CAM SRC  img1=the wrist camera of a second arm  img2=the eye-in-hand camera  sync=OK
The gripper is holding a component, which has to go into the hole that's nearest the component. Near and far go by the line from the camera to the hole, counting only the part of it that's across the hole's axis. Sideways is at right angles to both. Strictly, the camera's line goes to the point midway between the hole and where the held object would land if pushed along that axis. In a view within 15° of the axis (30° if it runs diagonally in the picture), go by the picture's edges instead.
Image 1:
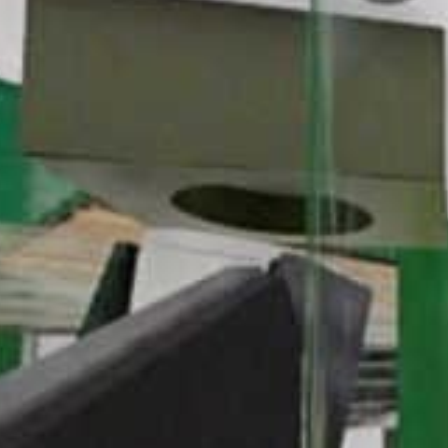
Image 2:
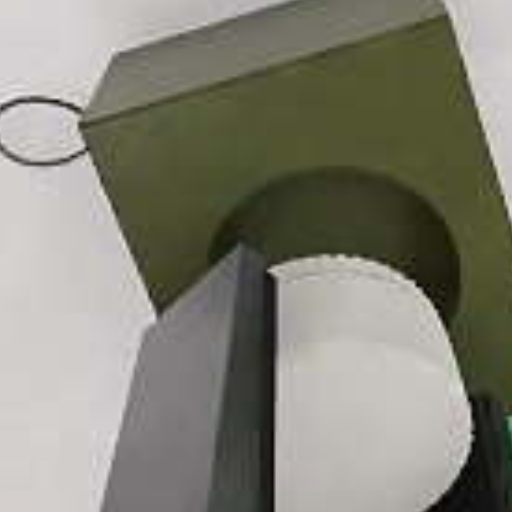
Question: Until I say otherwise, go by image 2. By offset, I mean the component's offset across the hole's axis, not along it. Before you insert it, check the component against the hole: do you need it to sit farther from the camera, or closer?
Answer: Closer
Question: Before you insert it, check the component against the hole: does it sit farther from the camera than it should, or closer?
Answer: Farther
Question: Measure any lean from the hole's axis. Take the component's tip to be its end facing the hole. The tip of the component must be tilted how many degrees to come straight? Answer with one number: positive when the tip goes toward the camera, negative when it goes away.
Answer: -7°
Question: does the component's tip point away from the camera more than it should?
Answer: no
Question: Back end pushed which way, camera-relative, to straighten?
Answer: Toward the camera.
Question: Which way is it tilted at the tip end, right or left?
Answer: left
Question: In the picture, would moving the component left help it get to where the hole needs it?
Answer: No
